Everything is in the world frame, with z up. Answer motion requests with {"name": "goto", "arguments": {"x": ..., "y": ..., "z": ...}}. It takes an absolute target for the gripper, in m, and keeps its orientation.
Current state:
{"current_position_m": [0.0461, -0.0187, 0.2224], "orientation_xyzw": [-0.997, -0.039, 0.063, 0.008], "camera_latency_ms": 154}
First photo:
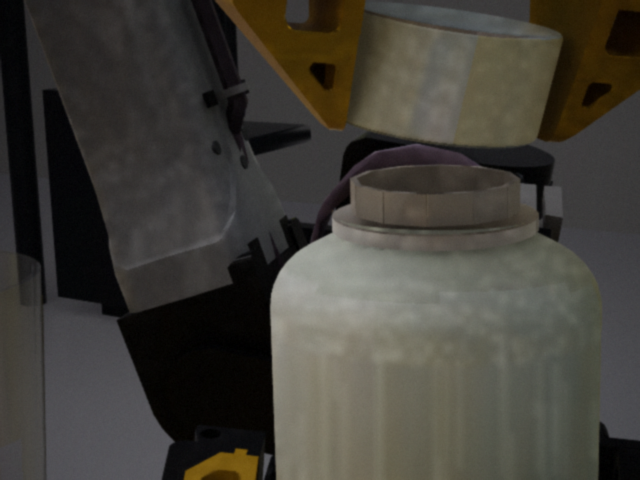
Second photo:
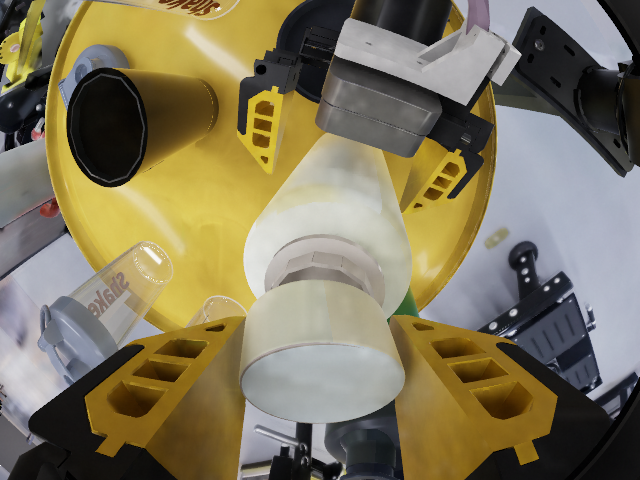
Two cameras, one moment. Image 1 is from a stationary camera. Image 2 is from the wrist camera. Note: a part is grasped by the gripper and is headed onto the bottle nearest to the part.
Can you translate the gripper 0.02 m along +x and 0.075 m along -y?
{"name": "goto", "arguments": {"x": 0.0661, "y": -0.0937, "z": 0.2224}}

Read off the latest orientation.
[-0.997, -0.039, 0.063, 0.008]
